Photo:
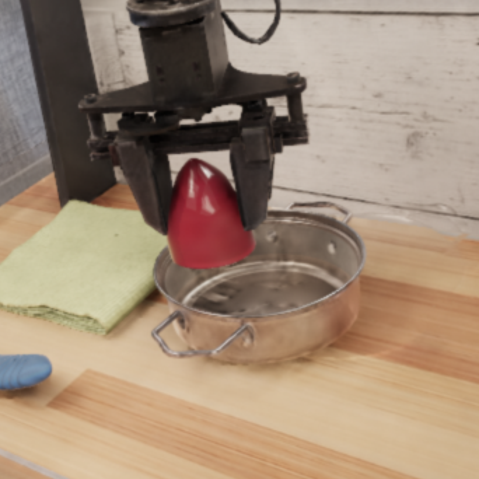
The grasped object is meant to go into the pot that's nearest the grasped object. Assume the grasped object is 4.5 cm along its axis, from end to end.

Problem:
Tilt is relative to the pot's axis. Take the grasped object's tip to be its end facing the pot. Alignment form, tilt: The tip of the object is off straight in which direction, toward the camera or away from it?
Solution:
The tip is off straight by 4° toward the camera.

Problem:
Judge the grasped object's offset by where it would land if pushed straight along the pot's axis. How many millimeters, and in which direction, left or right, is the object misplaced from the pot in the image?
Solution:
19.1 mm, left

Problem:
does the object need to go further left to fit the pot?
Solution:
no

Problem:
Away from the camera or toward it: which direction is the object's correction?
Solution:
Toward the camera.
